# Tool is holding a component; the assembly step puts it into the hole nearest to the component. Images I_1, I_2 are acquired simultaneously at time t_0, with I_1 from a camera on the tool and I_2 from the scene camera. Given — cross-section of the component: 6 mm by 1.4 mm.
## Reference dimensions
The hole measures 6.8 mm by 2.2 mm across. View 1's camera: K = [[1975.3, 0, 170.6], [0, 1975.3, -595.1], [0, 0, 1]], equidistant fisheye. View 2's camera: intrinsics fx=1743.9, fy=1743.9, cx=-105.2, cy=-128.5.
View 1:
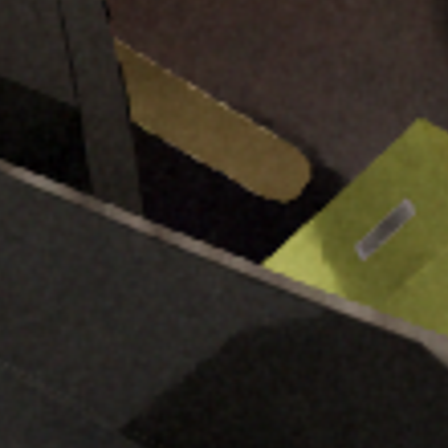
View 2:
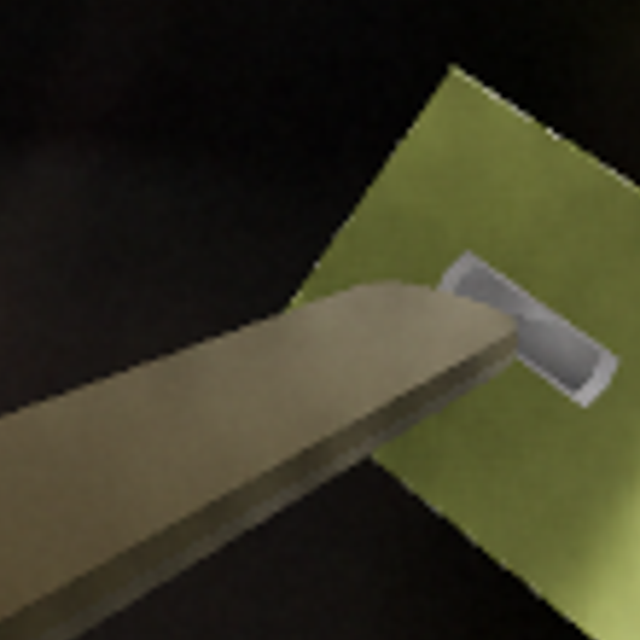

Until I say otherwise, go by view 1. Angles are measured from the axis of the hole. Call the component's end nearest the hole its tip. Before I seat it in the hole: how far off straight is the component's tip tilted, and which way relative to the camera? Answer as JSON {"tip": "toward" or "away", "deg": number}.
{"tip": "toward", "deg": 10}
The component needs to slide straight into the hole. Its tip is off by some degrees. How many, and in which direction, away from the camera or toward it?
10 degrees, toward the camera.
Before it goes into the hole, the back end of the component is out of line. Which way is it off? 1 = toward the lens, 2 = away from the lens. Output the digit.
2
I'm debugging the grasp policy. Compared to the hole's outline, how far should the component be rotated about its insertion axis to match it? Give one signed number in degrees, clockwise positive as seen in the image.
20°
